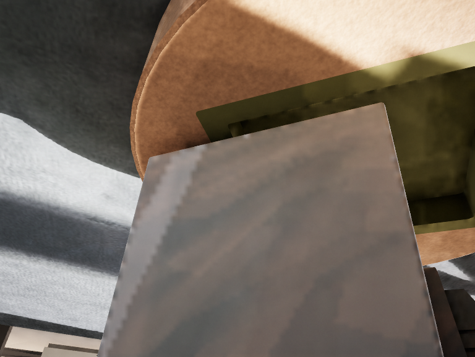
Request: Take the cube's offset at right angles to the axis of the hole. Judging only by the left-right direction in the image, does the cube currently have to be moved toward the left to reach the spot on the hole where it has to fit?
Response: No
